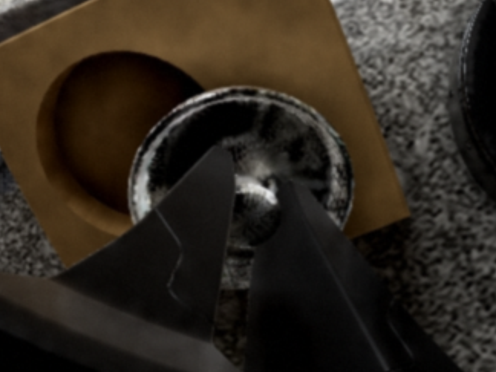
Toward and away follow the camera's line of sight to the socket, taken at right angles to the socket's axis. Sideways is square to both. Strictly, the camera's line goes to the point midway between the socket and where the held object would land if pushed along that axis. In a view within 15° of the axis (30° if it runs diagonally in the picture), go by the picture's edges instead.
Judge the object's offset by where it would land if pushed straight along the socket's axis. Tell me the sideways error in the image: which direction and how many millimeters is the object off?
Right, 24.5 mm

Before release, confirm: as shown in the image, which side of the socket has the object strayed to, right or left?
Right

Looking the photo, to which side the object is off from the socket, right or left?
Right

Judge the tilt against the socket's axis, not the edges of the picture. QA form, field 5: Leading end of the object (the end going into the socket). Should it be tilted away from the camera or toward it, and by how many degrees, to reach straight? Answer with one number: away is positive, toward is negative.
-5°

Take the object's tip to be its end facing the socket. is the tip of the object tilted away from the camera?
yes

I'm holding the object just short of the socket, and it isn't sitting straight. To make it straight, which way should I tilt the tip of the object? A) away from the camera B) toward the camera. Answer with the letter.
B

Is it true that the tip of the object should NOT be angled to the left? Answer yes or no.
yes

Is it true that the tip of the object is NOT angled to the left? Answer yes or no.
no
